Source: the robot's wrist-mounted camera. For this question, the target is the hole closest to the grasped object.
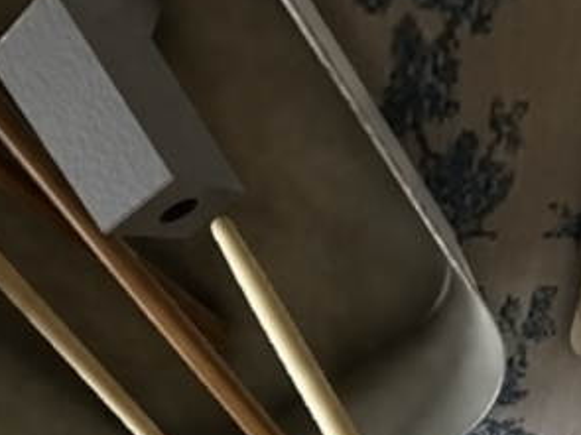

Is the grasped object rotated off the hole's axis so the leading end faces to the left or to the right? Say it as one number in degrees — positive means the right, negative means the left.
+3
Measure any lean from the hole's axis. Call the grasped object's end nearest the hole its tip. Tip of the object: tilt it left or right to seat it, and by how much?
Left by 3°
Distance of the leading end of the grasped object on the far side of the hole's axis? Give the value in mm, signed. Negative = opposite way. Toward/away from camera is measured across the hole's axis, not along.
+0.4
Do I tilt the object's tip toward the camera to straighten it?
Yes.
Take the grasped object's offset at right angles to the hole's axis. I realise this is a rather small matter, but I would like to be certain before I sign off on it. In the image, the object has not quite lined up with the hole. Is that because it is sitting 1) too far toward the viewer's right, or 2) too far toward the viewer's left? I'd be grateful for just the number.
1
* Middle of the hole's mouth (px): [178, 210]
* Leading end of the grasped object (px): [219, 222]
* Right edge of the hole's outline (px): [198, 199]
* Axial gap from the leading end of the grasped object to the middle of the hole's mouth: 4.9 mm
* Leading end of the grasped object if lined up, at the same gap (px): [194, 235]
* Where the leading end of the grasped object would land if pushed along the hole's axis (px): [203, 197]
